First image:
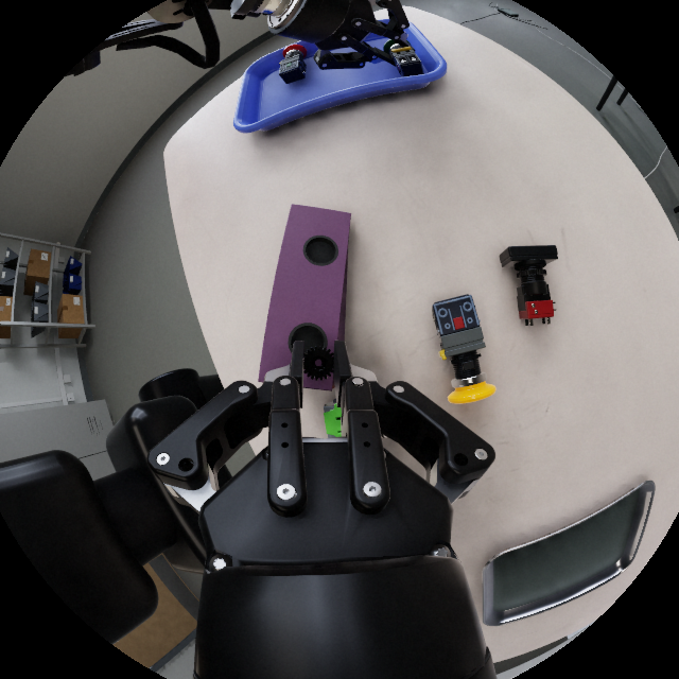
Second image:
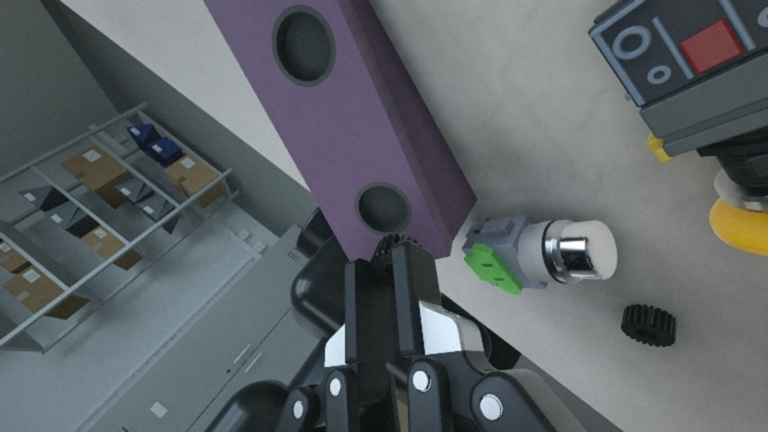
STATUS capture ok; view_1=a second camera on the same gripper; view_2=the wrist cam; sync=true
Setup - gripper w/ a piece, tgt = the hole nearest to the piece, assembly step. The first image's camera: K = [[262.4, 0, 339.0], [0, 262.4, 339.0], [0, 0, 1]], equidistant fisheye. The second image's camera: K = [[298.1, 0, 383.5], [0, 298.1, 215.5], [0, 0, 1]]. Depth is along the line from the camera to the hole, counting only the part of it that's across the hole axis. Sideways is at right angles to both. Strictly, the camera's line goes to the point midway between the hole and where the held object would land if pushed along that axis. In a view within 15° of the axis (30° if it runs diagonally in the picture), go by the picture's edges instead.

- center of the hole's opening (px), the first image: (307, 342)
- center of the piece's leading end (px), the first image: (318, 362)
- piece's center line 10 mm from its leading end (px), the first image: (318, 363)
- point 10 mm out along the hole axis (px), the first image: (308, 339)
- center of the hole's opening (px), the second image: (382, 210)
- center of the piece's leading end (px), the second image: (401, 252)
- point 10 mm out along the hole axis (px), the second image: (376, 219)
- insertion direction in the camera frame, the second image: [0.29, -0.44, 0.85]
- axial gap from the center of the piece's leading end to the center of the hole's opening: 18.0 mm
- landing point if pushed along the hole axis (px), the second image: (409, 232)
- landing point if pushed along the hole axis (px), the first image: (316, 364)

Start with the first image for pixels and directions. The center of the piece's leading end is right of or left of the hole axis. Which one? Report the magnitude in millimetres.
6.2 mm right

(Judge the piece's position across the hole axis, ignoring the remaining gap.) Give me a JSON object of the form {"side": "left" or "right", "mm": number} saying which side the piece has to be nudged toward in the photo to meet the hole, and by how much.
{"side": "left", "mm": 6.2}

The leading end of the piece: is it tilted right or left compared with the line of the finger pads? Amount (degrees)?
0.2° left

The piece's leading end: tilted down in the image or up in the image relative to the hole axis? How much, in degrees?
6.7° up

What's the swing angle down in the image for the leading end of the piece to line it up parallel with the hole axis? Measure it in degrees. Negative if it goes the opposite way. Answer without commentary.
6.7

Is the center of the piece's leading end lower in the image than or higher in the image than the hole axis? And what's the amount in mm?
16.1 mm lower

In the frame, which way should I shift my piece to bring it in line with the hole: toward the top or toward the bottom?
top
